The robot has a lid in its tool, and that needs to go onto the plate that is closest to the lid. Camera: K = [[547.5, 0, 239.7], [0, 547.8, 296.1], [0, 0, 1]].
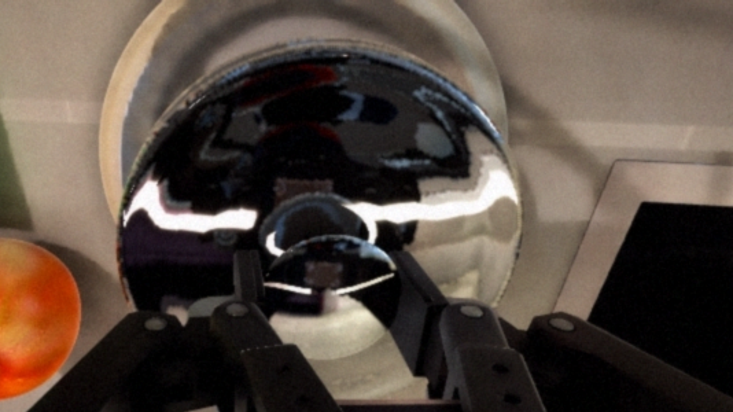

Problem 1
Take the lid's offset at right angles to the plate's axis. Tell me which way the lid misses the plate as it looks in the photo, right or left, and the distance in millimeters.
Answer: Right, 4.8 millimeters

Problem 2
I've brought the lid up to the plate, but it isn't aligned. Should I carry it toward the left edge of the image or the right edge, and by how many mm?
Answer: The left edge, 4.8 mm

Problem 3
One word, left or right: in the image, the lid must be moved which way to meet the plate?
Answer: left

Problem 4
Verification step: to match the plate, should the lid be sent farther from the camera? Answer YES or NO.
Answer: NO

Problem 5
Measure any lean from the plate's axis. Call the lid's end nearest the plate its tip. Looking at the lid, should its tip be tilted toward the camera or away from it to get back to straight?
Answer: toward

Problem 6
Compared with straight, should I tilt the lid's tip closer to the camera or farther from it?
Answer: Closer to the camera.

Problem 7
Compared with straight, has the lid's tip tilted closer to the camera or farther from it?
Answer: Farther from the camera.

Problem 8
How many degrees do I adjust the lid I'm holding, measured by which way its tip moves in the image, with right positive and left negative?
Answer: 6°

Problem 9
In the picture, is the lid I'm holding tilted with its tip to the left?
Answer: Yes
